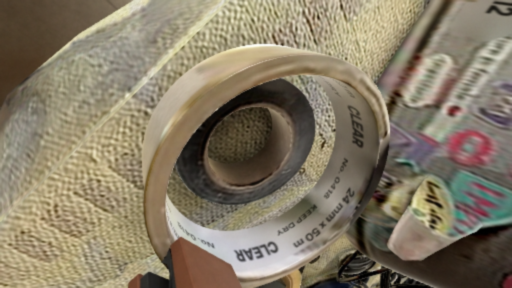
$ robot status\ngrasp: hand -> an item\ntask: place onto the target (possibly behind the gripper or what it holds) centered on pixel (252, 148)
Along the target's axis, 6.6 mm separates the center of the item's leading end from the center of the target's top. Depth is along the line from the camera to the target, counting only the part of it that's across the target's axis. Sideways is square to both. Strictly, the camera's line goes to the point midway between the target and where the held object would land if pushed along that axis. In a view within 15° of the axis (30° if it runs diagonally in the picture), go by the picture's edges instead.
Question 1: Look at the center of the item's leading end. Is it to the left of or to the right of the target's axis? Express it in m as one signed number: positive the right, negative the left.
-0.001

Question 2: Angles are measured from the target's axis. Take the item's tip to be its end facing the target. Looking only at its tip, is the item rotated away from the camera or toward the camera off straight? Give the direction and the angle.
Away from the camera, 5°

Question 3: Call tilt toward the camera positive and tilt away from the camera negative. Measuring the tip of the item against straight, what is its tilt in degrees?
-5°

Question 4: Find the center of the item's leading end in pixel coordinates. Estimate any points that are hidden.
[257, 157]

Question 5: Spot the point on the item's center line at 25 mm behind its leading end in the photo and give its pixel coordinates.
[283, 190]

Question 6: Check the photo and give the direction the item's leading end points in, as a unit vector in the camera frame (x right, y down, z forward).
[-0.37, -0.43, 0.83]

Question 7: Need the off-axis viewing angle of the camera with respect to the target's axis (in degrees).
39°

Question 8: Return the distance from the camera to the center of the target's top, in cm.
11.8 cm

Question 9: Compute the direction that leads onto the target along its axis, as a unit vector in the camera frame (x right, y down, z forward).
[-0.40, -0.48, 0.78]

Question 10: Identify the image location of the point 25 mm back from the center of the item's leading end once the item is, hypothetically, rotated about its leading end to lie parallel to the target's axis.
[285, 193]

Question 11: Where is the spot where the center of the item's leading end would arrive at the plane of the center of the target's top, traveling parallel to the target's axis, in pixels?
[251, 149]

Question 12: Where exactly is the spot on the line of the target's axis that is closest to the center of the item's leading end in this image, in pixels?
[258, 156]
